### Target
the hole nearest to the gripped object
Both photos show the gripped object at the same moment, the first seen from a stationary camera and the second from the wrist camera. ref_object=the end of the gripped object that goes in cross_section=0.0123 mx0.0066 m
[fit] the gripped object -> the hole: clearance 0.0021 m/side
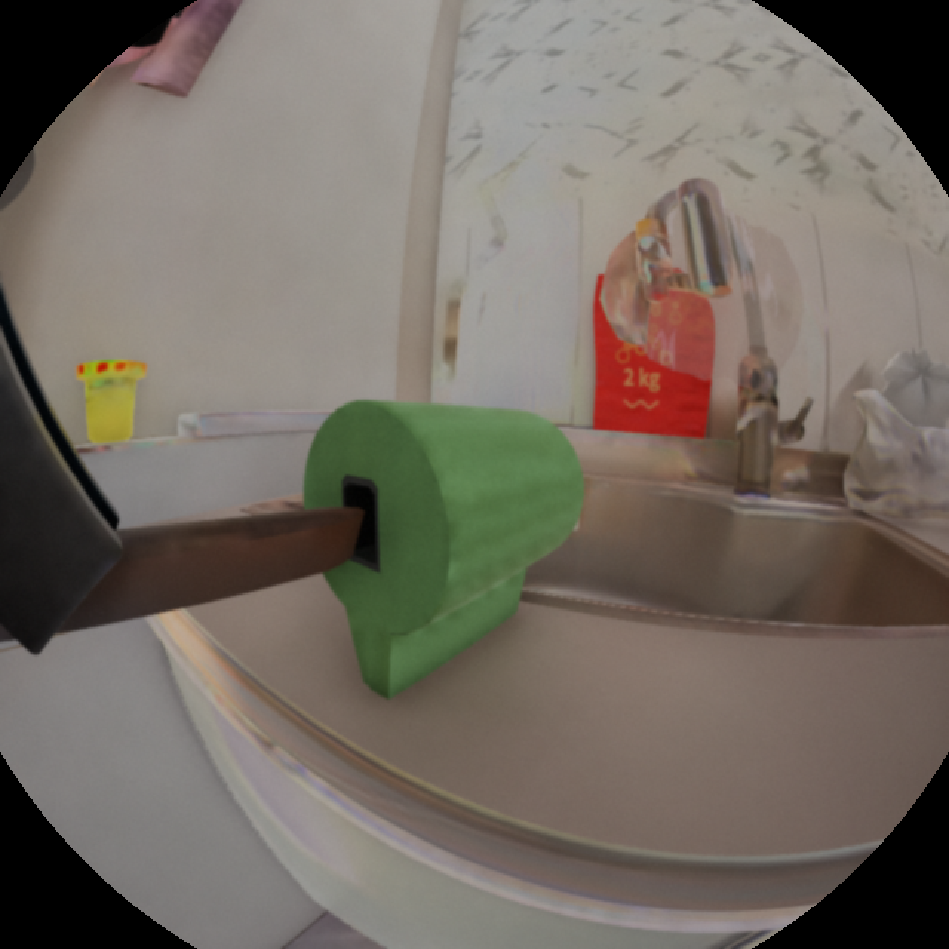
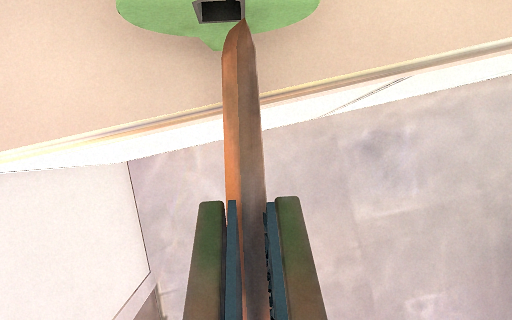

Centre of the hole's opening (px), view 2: [220, 11]

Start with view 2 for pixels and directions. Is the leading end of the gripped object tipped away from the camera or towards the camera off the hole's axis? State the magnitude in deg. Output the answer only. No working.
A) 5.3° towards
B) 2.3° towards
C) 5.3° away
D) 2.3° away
D

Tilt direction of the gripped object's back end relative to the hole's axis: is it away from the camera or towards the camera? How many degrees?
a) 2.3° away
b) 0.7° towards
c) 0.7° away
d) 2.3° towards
d
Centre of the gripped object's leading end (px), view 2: [236, 23]

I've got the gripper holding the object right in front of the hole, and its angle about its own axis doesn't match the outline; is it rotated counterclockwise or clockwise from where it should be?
It's rotated 22.5° clockwise from where it should be.

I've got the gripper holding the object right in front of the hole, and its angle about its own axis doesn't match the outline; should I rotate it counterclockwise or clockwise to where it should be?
Rotate it 22.5° counterclockwise.
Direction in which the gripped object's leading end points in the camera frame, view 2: [-0.05, -1.00, 0.02]
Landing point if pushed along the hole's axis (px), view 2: [236, 11]
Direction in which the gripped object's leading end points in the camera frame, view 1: [0.60, -0.06, 0.80]
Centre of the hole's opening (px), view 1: [359, 522]
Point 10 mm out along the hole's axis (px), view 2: [222, 50]
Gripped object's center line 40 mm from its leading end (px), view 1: [158, 568]

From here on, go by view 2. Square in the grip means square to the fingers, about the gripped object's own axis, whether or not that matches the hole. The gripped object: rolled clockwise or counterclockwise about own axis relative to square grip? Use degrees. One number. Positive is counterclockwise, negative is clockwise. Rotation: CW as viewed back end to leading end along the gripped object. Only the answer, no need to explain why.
-23.7
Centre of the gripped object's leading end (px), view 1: [359, 532]
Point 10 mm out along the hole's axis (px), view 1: [320, 531]
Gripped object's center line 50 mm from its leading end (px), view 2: [247, 215]
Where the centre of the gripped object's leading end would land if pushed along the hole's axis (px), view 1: [371, 529]

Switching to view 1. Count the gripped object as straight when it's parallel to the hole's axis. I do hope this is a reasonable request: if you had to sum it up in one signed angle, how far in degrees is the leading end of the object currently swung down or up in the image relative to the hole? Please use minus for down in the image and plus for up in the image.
-2.3°

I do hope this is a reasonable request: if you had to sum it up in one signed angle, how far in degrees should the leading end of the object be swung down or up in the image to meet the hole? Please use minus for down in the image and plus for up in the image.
+2.3°
